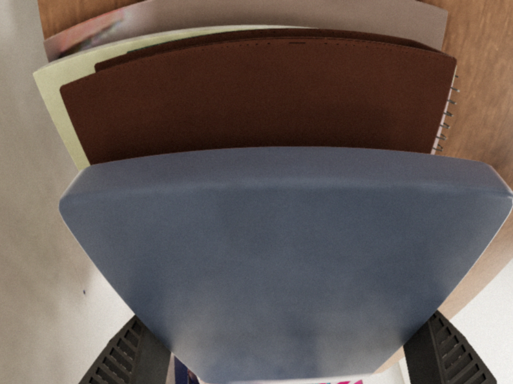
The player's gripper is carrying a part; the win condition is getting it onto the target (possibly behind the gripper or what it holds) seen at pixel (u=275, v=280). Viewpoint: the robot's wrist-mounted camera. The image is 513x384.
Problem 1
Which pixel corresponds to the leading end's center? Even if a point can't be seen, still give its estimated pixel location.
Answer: [287, 316]

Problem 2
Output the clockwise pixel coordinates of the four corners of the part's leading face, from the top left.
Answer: [74, 165], [496, 161], [364, 361], [206, 365]

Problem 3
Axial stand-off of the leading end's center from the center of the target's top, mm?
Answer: 20.1 mm

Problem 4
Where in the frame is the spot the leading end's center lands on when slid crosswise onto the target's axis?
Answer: [281, 320]

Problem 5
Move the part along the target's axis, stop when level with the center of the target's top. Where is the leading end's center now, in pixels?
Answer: [281, 275]

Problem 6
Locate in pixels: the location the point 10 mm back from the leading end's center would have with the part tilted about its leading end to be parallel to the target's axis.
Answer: [291, 338]

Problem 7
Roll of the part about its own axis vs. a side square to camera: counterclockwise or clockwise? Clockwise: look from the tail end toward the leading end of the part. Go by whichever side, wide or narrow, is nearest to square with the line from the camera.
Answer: clockwise

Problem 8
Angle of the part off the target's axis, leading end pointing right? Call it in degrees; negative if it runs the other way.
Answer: 5.8

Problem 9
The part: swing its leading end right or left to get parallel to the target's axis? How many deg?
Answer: left, 5.8°

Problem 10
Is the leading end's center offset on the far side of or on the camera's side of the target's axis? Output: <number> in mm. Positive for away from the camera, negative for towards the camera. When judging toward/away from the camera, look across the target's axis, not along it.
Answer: -3.5

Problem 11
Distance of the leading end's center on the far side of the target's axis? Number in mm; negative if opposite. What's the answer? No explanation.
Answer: -3.5

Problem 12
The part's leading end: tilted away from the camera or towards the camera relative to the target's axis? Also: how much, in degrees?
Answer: away, 1.4°
